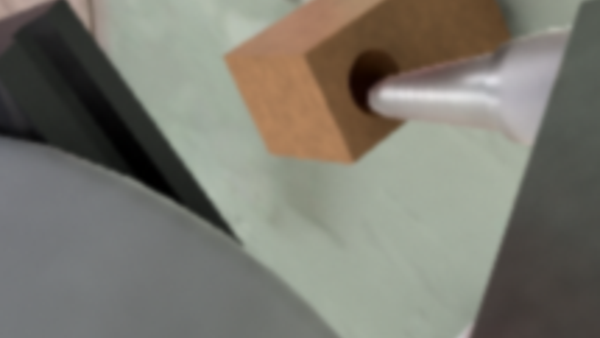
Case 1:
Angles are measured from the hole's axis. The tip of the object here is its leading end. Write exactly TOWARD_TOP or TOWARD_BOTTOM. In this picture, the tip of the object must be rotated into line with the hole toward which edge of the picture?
TOWARD_TOP

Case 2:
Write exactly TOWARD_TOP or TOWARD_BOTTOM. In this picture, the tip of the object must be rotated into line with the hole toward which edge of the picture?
TOWARD_TOP

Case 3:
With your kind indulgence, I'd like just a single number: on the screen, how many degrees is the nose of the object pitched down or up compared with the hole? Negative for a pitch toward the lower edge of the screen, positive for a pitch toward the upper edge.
-2.6°

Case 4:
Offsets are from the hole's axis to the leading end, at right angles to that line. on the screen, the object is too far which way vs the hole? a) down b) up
a

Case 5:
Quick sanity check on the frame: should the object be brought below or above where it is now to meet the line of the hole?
Above

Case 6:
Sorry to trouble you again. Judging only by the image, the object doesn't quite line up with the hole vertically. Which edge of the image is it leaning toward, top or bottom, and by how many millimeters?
Bottom, 3.0 mm

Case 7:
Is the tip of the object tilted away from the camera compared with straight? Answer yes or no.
no
